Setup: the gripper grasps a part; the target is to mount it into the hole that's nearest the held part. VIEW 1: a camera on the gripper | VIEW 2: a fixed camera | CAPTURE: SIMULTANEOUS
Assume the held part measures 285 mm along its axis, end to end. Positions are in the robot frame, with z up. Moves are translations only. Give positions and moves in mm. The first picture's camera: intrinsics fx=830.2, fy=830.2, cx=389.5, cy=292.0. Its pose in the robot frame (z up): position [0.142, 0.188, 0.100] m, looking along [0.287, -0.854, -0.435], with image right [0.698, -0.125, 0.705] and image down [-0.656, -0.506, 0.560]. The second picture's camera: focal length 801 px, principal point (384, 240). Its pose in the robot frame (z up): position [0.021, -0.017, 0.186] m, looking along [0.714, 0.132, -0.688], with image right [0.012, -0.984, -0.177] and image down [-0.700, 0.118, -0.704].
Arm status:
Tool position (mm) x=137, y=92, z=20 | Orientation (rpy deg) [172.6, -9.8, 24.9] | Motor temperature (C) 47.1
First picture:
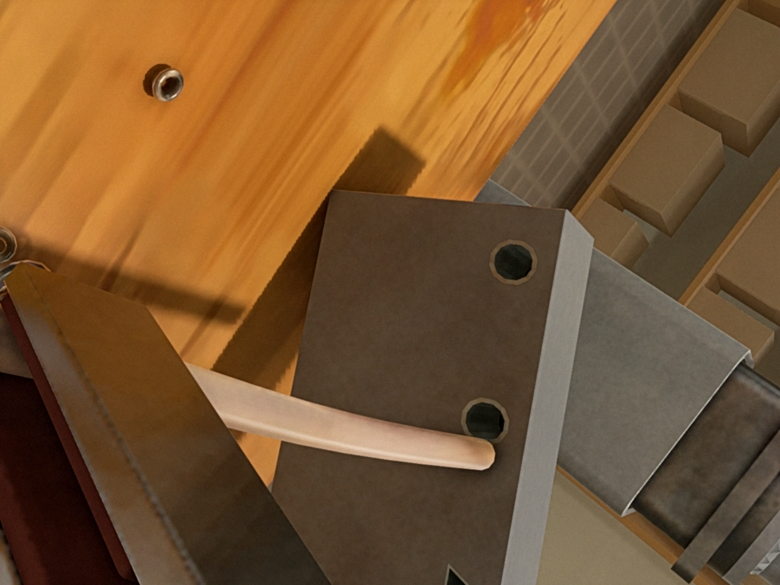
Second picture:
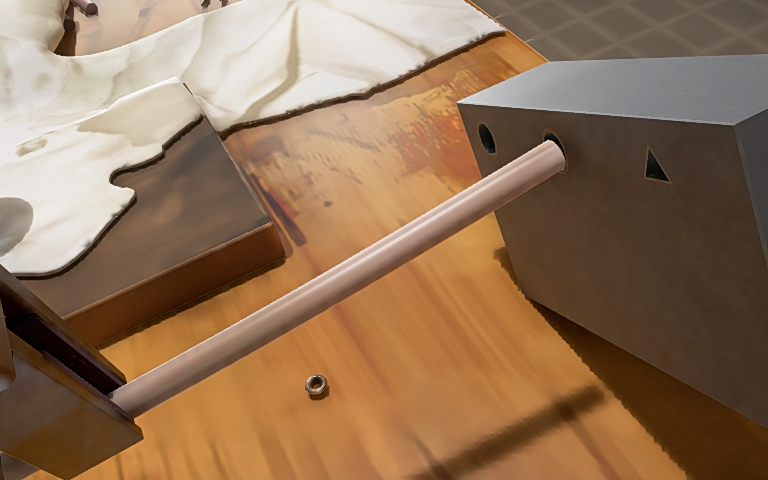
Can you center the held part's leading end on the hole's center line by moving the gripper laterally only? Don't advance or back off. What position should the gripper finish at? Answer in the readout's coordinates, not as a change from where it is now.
x=143, y=95, z=14
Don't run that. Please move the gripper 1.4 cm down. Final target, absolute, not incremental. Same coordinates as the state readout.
x=137, y=92, z=6
